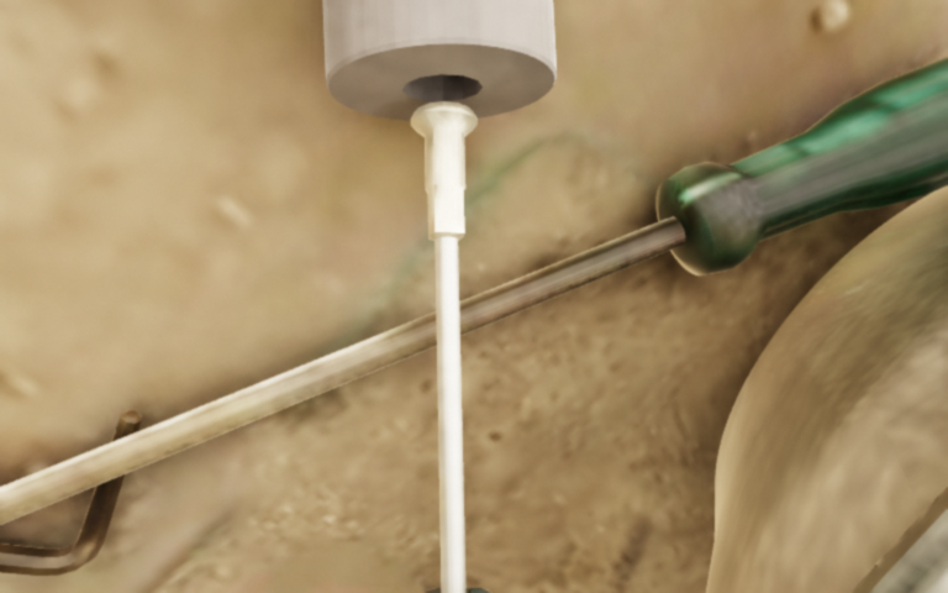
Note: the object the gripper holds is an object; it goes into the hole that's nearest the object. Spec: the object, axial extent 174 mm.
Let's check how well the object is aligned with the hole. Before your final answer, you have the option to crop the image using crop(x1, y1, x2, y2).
crop(270, 0, 600, 330)
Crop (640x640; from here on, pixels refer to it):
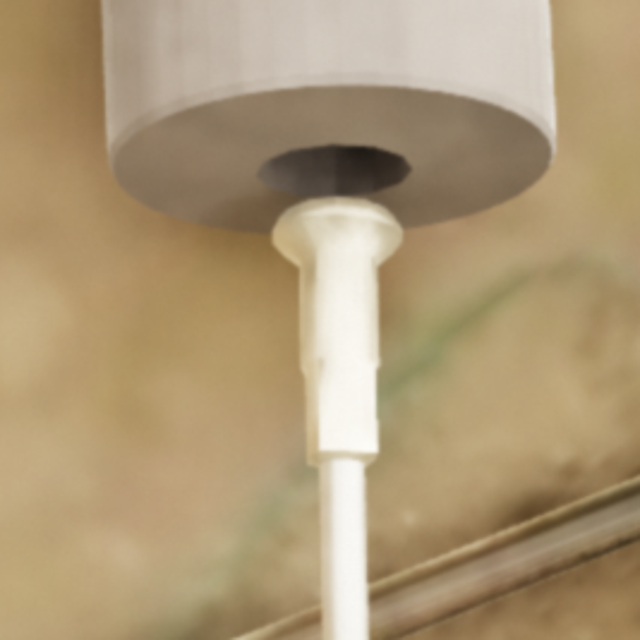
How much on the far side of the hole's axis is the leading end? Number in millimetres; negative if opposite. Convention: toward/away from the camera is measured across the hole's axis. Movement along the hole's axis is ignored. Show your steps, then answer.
Leading end at (336, 210), hole at (334, 172)
Gap along the axis ≈ 1.3 mm
Pushed straight in, it lands at (336, 191)
Its miss has a component of 19.4 px away from the camera
Scale that way ≈ 4.73 px/mm
Offset = 19.4 / 4.73 = 4.1 mm
Final answer: 4.1
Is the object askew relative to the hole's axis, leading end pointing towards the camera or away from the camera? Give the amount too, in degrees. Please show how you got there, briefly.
If it were straight, the object would be seen about 73° from end-on
It's seen about 66° from end-on
Its rear end leans 73 - 66 = 7° towards the camera, so its leading end points away from the camera
Final answer: away, 7°
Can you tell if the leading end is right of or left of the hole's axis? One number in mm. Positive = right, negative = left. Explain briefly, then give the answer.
Leading end at (336, 210), hole at (334, 172)
Gap along the axis ≈ 1.3 mm
Pushed straight in, it lands at (336, 191)
Its miss has a component of 0.6 px right
Scale that way ≈ 14.29 px/mm
Offset = 0.6 / 14.29 = 0.0 mm
Final answer: 0.0
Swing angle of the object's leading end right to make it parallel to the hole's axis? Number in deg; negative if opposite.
-1
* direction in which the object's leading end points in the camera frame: [-0.03, -0.99, 0.15]
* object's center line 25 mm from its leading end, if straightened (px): (352, 559)
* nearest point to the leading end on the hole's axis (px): (335, 191)
